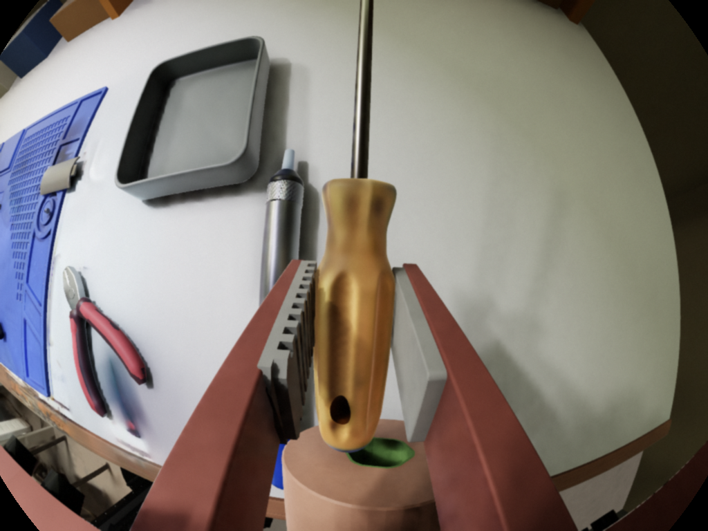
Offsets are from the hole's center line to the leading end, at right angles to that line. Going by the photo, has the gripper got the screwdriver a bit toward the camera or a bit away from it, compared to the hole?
A bit toward the camera, 4 mm.

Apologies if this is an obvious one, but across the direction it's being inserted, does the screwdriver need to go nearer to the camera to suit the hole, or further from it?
further

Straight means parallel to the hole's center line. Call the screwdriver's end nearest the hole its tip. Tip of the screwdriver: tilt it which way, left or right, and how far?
2° to the right

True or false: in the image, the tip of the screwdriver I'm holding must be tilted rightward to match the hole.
True

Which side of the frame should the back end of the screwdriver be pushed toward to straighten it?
Left

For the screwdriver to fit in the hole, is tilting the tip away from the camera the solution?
No

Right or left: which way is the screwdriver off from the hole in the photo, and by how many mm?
Left, 11 mm
